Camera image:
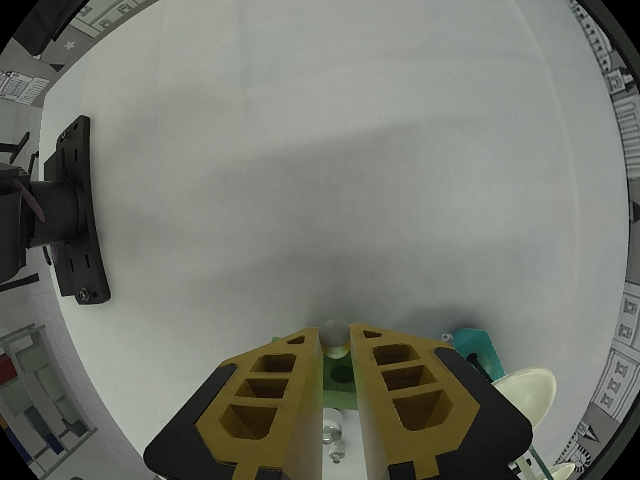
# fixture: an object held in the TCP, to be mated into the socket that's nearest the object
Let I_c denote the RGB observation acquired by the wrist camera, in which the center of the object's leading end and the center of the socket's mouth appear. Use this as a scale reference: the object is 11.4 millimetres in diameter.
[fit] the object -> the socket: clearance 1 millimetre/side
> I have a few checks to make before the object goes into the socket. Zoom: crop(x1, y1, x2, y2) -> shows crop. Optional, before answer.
crop(270, 300, 370, 400)
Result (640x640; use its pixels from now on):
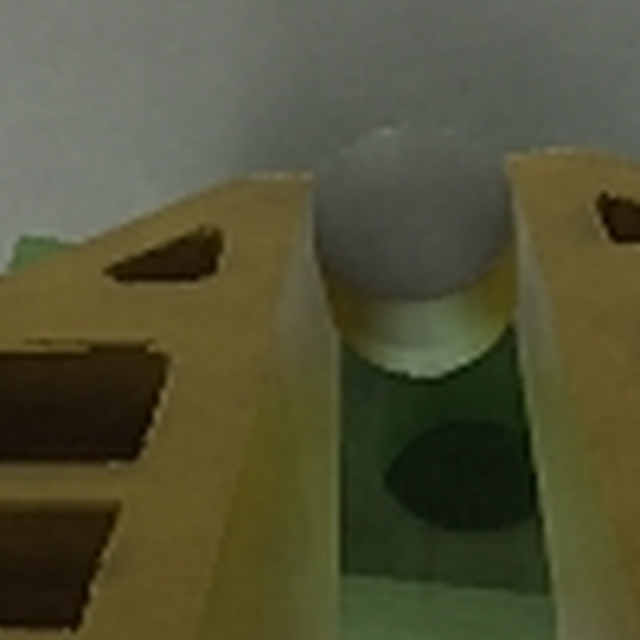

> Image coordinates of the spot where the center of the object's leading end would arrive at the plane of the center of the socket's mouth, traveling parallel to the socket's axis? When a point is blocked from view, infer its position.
[431, 403]

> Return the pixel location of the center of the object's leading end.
[430, 346]

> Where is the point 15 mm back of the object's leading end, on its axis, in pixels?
[416, 241]

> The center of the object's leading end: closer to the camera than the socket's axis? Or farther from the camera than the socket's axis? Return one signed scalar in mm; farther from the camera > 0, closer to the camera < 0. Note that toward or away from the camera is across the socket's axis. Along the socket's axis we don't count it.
3.0

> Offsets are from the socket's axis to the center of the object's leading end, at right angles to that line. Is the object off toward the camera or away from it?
away

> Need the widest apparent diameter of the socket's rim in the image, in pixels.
199 px

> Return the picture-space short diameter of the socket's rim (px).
175 px

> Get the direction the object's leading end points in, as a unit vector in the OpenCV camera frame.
[0.11, 0.76, 0.64]

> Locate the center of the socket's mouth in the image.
[474, 443]

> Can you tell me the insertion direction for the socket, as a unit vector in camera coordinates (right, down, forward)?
[0.06, 0.79, 0.62]

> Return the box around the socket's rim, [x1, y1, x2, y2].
[374, 357, 573, 532]

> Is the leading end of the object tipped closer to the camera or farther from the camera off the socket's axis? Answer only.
Farther

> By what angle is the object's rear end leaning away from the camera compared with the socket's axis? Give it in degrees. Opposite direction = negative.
-2

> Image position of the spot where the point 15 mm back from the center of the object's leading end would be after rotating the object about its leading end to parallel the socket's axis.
[428, 232]

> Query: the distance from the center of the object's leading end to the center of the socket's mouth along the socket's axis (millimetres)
9.1 mm
